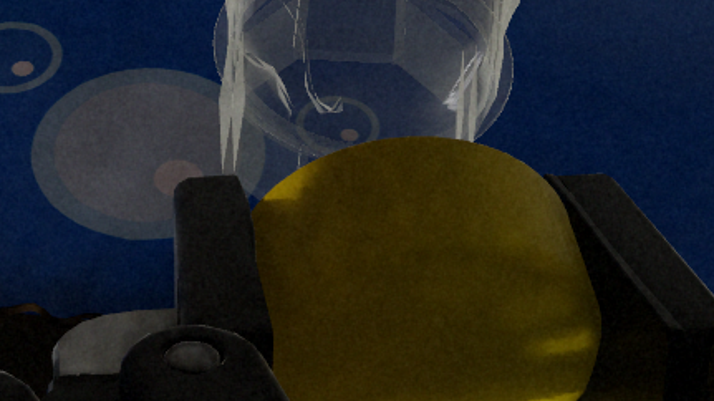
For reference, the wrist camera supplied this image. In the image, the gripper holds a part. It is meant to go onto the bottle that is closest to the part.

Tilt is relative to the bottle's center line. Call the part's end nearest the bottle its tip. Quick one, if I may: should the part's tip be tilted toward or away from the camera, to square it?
Toward

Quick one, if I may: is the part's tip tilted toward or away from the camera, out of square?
Away

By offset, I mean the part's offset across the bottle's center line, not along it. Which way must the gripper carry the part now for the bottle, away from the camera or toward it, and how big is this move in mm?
Away from the camera, 1.0 mm.

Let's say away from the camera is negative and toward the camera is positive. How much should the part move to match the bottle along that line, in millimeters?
-1.0 mm

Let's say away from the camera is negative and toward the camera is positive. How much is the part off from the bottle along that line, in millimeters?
+1.0 mm

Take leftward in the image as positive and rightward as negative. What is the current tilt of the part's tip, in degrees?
11°

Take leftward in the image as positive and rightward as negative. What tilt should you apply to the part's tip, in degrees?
-11°

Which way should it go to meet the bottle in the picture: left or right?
Left
